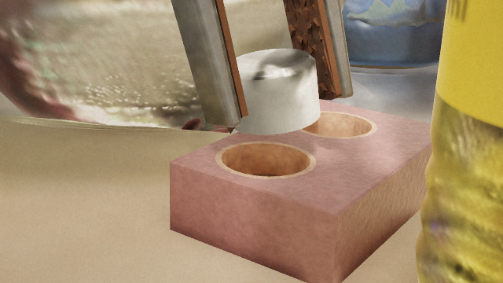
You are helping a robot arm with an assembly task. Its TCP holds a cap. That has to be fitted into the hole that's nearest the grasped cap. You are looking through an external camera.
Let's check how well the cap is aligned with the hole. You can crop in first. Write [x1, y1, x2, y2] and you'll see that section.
[190, 20, 410, 240]
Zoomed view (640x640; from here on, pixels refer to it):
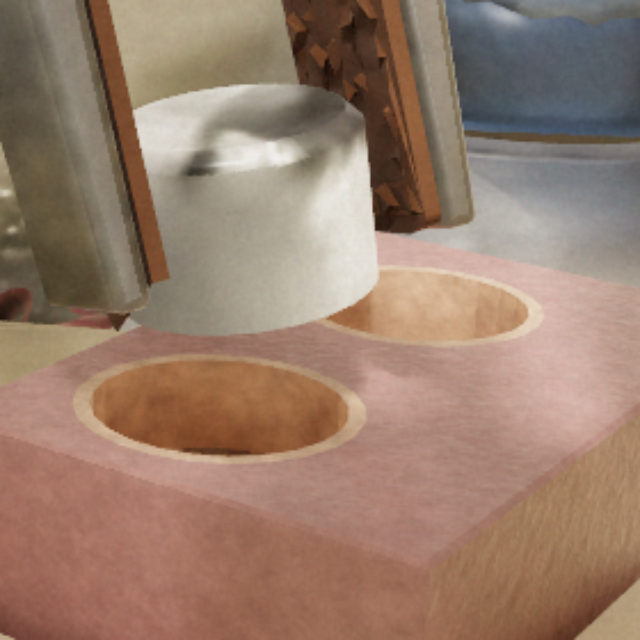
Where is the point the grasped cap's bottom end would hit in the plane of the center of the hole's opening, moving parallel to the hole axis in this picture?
(241, 413)
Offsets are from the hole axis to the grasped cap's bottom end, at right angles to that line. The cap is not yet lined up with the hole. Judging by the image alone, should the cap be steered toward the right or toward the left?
Toward the left
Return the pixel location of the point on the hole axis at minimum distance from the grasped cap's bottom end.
(225, 277)
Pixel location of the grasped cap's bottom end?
(247, 284)
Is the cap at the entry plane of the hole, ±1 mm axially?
no
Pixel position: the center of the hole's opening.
(219, 404)
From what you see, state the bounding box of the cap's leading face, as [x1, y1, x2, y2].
[118, 239, 378, 335]
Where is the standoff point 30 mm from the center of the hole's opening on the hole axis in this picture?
(231, 158)
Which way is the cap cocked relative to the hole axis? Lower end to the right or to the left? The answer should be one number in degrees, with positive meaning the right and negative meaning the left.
9
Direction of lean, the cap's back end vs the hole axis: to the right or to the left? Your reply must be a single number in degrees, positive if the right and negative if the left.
-9
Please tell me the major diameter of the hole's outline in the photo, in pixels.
260
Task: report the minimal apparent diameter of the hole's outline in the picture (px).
96
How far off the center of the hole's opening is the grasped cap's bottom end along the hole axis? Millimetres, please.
15.8 mm
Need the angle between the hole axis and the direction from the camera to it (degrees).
68
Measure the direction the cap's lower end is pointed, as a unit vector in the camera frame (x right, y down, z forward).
[0.12, 0.92, 0.38]
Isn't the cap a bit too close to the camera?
Yes
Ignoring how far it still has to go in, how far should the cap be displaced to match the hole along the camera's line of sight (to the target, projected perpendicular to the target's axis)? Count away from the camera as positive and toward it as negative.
+2.2 mm
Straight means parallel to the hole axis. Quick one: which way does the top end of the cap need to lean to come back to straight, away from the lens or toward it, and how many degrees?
Away from the lens, 3°
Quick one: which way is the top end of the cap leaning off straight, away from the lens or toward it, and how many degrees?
Toward the lens, 3°
